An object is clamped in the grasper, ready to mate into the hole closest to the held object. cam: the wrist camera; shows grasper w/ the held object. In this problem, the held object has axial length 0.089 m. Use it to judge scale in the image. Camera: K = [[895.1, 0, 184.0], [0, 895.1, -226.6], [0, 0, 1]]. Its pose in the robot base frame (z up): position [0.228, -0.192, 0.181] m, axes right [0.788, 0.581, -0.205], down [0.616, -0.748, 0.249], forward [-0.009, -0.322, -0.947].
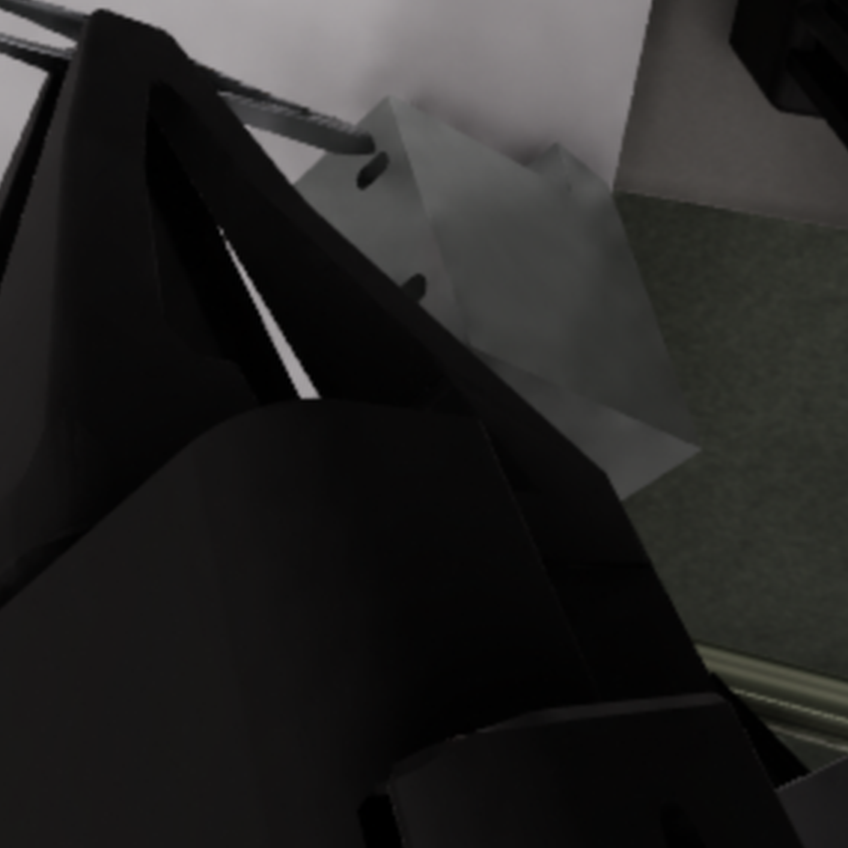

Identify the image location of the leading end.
x=372, y=148

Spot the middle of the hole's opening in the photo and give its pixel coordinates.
x=372, y=170

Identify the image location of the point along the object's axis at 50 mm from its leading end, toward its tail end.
x=142, y=69

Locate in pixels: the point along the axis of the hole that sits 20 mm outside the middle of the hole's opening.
x=284, y=126

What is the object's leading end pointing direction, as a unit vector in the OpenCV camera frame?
[0.80, 0.42, 0.42]

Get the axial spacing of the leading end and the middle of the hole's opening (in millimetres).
1.0 mm

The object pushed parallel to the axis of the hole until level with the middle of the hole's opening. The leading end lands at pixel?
x=376, y=150

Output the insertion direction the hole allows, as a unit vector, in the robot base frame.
[0.95, 0.00, -0.32]

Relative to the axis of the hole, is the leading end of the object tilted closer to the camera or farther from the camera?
farther

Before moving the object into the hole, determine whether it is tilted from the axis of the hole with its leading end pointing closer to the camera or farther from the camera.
farther

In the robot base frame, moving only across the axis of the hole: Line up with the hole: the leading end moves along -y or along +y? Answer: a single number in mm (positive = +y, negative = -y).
-2.2

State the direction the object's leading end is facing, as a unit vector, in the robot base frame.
[0.89, 0.01, -0.46]

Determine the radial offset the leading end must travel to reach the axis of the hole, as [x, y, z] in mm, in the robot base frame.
[0.8, -2.2, 2.5]

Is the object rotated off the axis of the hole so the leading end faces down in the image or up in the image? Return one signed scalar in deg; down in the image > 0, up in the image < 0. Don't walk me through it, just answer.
-6

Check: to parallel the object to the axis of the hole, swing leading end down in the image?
yes

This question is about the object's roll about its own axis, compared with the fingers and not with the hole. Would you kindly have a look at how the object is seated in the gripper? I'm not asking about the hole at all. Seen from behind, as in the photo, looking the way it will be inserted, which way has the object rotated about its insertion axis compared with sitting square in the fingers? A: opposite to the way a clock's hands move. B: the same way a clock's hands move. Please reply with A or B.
B

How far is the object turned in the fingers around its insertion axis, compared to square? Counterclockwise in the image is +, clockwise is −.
-12°
